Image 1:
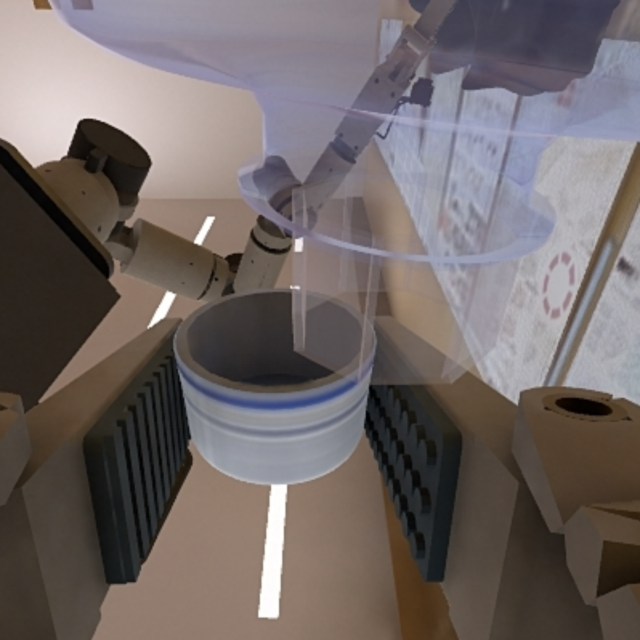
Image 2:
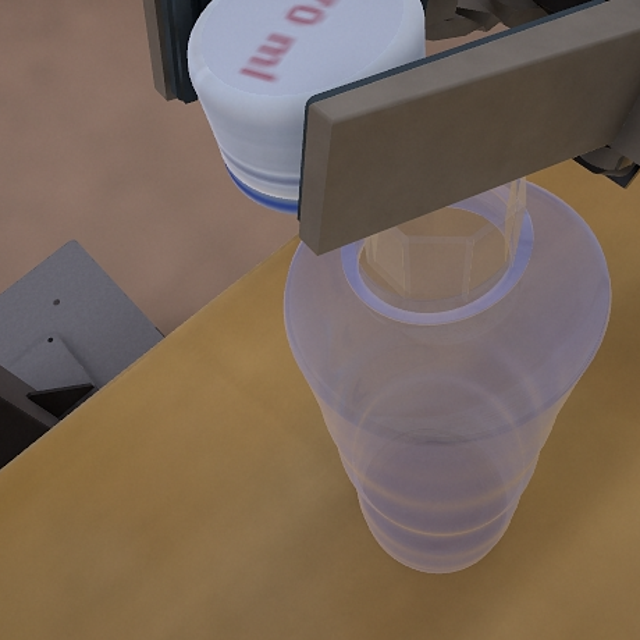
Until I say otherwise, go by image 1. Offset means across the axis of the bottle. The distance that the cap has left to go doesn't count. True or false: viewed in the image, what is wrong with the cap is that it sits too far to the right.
False
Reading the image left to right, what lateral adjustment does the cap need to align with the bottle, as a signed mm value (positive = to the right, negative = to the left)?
+17.2 mm
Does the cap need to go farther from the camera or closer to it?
Closer to the camera, by 9.6 mm.
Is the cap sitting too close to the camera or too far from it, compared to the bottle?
Too far
